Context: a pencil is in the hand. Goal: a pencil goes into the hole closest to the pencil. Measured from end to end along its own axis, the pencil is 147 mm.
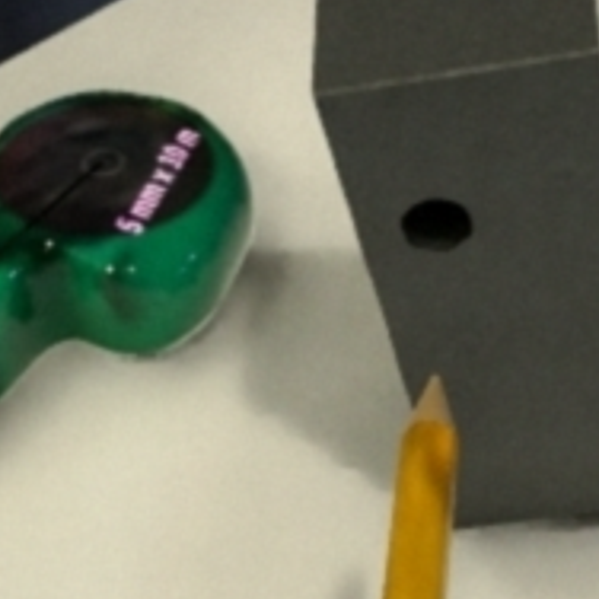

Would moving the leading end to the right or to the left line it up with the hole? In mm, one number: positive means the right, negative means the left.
+1
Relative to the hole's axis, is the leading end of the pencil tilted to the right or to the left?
right
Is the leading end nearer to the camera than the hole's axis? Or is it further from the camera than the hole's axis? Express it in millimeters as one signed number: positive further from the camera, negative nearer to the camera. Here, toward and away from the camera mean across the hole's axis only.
+2
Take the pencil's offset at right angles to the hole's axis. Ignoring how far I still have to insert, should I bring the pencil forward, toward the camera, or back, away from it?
I should bring it forward.
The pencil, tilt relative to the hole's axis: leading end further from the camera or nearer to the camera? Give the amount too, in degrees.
further, 12°
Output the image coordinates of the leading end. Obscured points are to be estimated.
(435, 376)
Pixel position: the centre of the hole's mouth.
(436, 226)
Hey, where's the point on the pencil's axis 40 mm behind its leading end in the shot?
(416, 581)
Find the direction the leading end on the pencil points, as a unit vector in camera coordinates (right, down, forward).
[0.01, -0.62, 0.79]
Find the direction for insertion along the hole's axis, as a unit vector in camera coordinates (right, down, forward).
[-0.05, -0.77, 0.64]
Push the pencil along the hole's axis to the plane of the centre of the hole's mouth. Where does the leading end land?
(433, 235)
